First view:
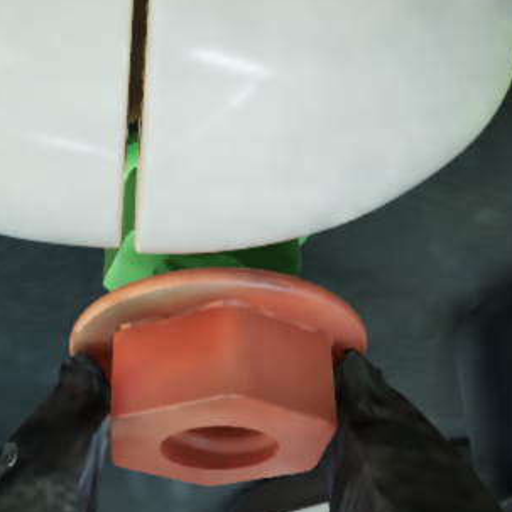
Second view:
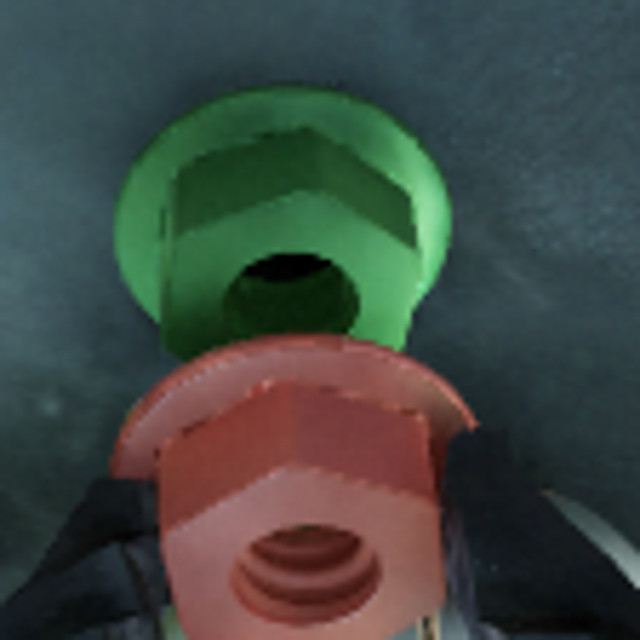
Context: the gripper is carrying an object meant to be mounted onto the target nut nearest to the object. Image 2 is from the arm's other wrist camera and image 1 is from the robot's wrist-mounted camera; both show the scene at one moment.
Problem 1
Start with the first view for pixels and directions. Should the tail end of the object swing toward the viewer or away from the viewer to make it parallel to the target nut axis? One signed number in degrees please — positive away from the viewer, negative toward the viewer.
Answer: -0.5

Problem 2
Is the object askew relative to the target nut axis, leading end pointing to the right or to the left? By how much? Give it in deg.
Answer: left, 0.3 degrees

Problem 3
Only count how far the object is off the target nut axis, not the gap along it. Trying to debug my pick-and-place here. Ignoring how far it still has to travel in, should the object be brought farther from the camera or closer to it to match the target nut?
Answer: Farther

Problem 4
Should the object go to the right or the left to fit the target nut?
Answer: It should go to the left.
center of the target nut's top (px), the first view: (200, 280)
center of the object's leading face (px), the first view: (217, 342)
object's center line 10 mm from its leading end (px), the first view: (218, 422)
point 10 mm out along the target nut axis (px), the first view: (200, 346)
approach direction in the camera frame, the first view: [0.01, -0.86, 0.51]
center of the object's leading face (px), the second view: (296, 470)
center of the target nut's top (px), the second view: (290, 306)
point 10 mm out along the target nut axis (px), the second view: (298, 377)
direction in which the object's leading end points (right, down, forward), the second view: [-0.13, -0.57, 0.81]
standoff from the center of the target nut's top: 14 mm
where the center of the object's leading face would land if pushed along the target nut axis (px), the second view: (286, 370)
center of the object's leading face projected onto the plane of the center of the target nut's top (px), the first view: (216, 246)

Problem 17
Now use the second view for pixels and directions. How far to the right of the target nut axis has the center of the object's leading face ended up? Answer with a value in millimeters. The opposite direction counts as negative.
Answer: -1

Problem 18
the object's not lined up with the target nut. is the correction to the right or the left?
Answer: to the right
